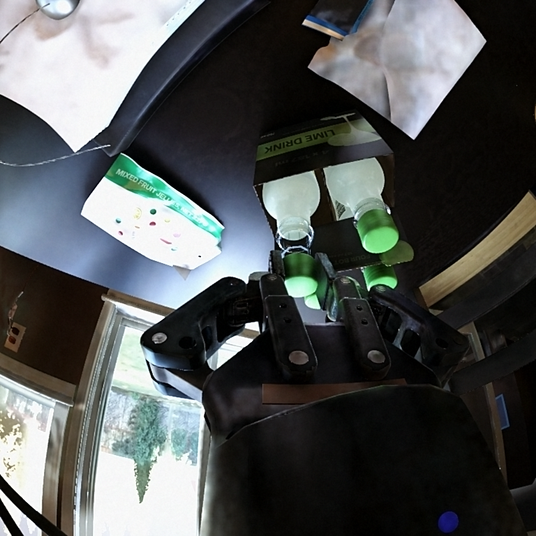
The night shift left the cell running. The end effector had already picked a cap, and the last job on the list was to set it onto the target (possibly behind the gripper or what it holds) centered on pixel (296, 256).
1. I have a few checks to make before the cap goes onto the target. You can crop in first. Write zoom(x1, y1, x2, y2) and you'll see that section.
zoom(260, 220, 360, 320)
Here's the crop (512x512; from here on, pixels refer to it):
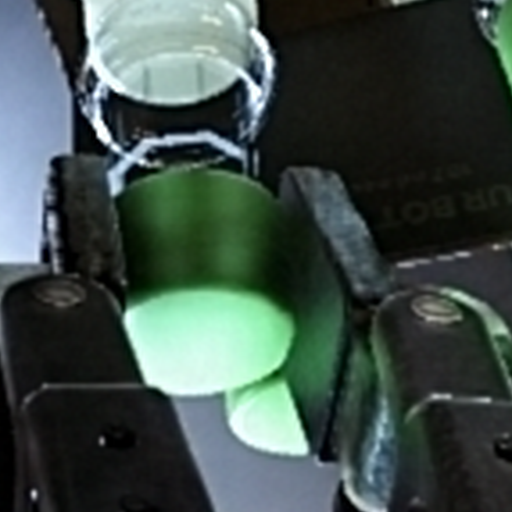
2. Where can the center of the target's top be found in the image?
[185, 186]
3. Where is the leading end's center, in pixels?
[189, 230]
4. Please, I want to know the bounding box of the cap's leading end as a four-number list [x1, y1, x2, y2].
[90, 164, 288, 288]
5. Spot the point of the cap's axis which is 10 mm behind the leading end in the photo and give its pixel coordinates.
[194, 292]
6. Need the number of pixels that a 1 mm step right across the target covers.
7.7
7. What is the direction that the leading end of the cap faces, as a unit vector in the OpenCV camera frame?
[0.01, -0.79, 0.62]
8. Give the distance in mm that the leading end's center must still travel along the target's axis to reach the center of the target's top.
5.4 mm
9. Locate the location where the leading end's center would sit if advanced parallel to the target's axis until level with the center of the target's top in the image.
[187, 198]
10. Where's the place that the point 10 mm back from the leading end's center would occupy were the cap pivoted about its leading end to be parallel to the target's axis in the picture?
[194, 291]
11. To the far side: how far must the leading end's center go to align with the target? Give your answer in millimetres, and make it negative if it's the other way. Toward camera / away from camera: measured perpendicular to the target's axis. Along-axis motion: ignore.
-2.5
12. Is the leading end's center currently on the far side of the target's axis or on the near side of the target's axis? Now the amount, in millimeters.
Far side, 2.5 mm
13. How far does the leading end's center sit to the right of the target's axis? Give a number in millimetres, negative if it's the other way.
0.1
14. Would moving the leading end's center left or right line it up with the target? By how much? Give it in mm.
Left, 0.1 mm
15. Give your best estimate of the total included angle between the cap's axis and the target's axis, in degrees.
2°
